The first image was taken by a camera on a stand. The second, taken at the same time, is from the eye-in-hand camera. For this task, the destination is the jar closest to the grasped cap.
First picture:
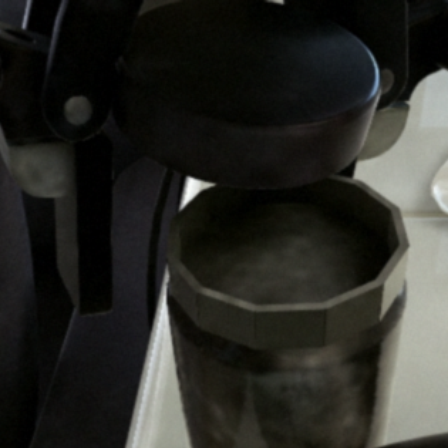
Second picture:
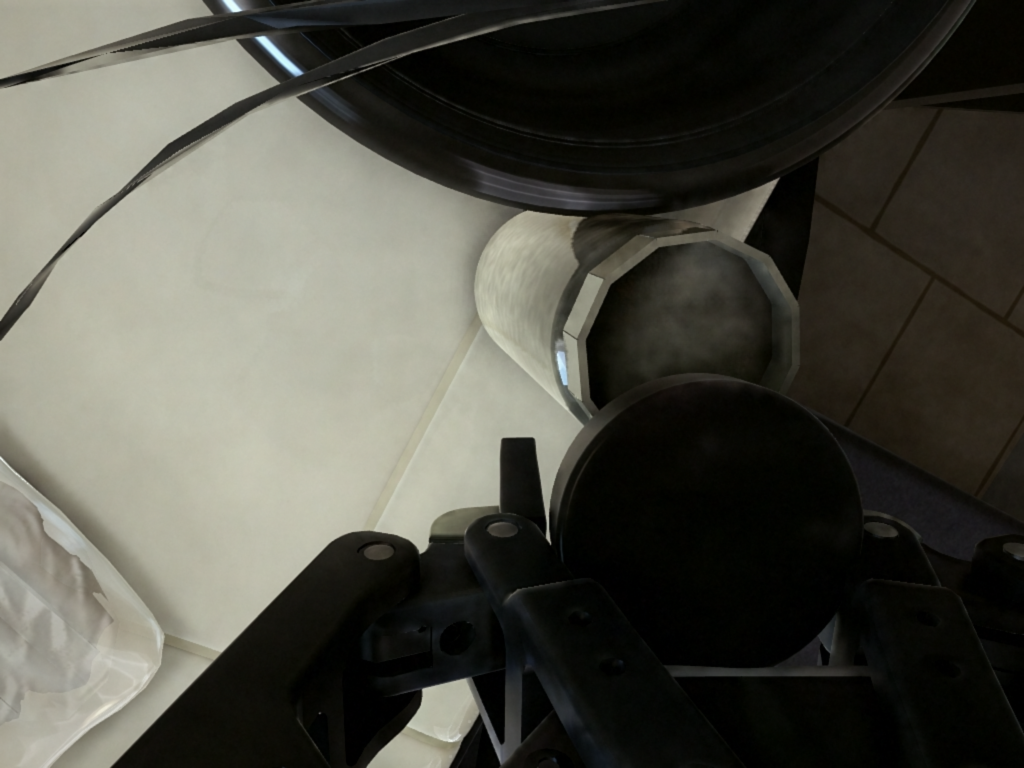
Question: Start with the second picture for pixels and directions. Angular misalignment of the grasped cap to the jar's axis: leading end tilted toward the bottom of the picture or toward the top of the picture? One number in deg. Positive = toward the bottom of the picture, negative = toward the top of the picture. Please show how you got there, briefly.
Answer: Leading end at [692, 516]
10 mm back along its center line: [711, 535]
If it were straight, that would be at [721, 543]
The difference has a component of 8.4 px toward the top of the picture
At about 6.46 px/mm, that's 8.4 / 6.46 = 1.3 mm
Its rear end leans asin(1.3 / 10) = 7° that way, so its leading end points toward the bottom of the picture
Answer: 7
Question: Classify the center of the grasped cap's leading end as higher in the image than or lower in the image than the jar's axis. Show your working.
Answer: Leading end at [692, 516], jar at [692, 352]
Gap along the axis ≈ 9.6 mm
Pushed straight on, it lands at [667, 493]
Its miss has a component of 139.3 px toward the bottom of the picture
Scale that way ≈ 5.89 px/mm
Offset = 139.3 / 5.89 = 23.7 mm
Answer: Lower
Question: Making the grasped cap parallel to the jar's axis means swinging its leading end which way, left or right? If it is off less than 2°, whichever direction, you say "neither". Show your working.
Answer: Leading end at [692, 516]
10 mm back along its center line: [711, 535]
If it were straight, that would be at [721, 543]
The difference has a component of 10.1 px left
At about 6.51 px/mm, that's 10.1 / 6.51 = 1.6 mm
Its rear end leans asin(1.6 / 10) = 9° that way, so its leading end points right
Answer: Left
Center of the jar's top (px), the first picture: [283, 232]
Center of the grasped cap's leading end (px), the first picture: [238, 112]
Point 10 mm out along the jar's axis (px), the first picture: [283, 179]
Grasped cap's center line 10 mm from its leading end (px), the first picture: [247, 59]
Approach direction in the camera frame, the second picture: [-0.21, -0.24, 0.95]
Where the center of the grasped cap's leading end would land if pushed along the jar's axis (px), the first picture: [240, 160]
